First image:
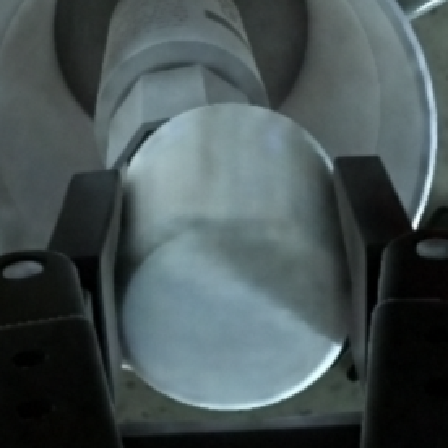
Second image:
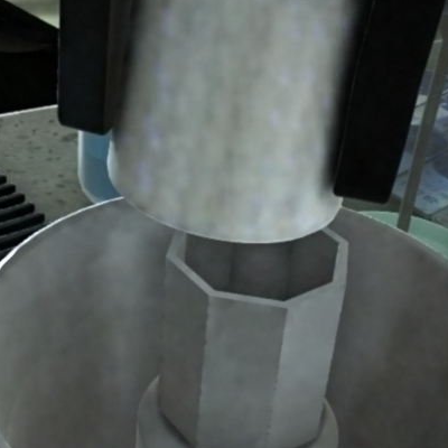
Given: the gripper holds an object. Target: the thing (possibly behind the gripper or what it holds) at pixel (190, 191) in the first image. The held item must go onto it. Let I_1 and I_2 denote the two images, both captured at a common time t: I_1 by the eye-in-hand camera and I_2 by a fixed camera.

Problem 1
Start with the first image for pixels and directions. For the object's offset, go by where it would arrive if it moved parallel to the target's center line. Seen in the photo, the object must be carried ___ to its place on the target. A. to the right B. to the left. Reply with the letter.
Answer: B
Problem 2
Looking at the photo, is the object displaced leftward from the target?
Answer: No
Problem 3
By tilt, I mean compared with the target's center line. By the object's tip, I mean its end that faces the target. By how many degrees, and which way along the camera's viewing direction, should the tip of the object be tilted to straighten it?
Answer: 6° away from the camera
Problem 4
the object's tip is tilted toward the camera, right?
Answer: yes
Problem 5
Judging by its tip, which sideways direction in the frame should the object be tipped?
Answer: Left
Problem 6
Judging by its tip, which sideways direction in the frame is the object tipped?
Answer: Right
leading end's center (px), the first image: (230, 198)
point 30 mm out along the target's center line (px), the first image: (198, 263)
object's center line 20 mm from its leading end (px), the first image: (231, 262)
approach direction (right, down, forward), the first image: [-0.09, -0.37, 0.93]
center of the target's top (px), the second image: (258, 249)
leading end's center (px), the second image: (221, 189)
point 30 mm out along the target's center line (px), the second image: (280, 68)
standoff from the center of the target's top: 10.7 mm
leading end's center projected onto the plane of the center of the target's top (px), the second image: (216, 248)
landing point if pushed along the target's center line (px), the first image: (226, 176)
